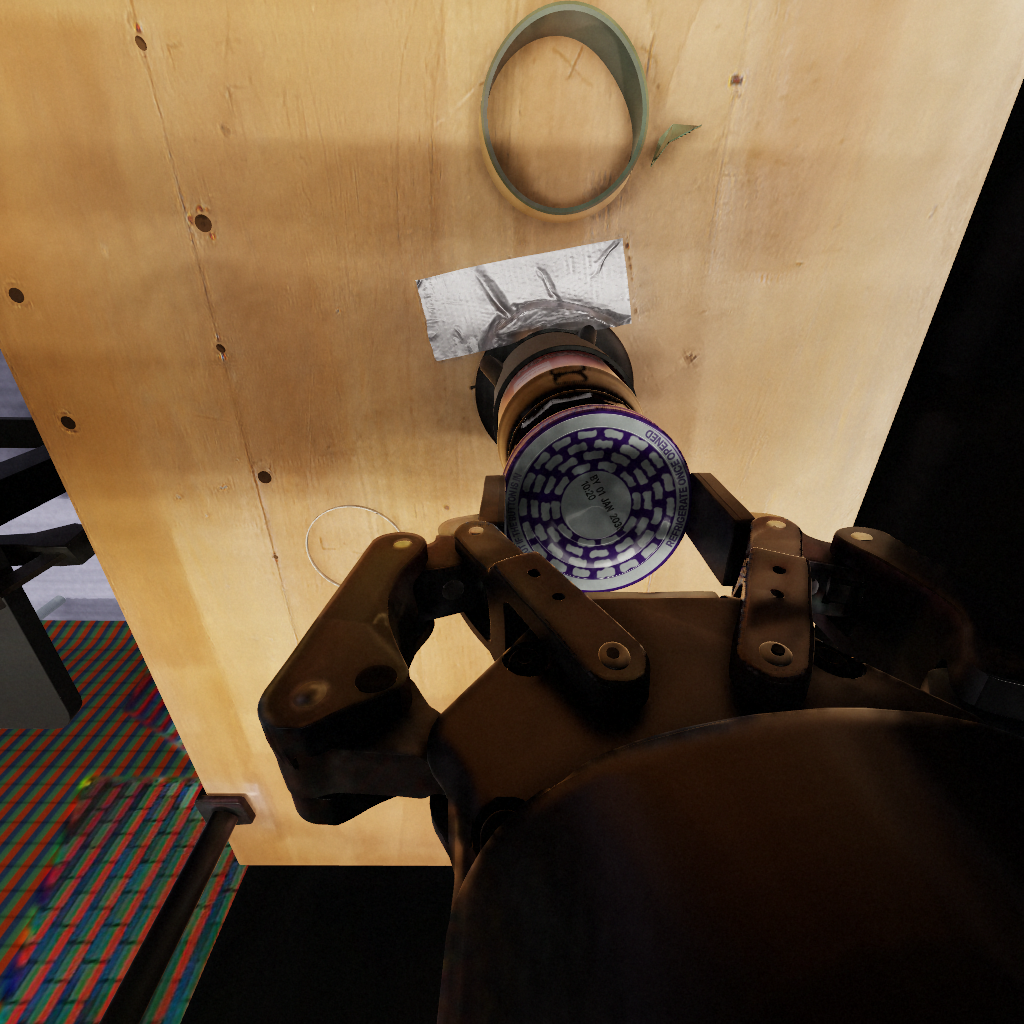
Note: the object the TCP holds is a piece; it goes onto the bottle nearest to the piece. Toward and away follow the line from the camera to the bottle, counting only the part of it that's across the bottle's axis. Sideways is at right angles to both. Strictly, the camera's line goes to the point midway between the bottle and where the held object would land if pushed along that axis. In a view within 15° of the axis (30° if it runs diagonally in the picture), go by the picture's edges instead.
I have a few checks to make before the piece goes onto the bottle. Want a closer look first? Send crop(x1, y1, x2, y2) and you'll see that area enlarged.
crop(420, 250, 770, 600)
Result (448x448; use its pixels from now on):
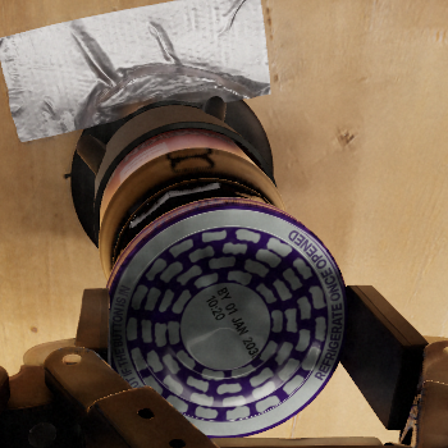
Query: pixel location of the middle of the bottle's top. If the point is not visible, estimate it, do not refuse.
[206, 279]
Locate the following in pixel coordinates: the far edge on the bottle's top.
[232, 354]
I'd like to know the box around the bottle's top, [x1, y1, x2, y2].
[115, 188, 297, 359]
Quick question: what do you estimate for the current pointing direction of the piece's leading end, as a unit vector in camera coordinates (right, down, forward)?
[-0.01, -0.30, 0.96]
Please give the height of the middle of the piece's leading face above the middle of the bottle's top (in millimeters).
33
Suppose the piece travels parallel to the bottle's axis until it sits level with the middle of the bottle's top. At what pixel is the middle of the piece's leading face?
[205, 275]
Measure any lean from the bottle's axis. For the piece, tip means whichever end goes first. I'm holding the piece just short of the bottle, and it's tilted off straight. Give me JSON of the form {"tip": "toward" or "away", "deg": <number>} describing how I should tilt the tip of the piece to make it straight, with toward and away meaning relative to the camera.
{"tip": "toward", "deg": 10}
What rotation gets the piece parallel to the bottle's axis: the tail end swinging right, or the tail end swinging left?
left
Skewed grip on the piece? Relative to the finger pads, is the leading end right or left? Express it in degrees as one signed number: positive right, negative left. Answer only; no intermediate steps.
0
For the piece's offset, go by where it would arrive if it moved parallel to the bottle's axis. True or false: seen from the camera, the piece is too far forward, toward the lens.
True
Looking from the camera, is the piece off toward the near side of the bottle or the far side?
Near side
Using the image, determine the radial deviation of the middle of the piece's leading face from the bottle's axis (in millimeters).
2
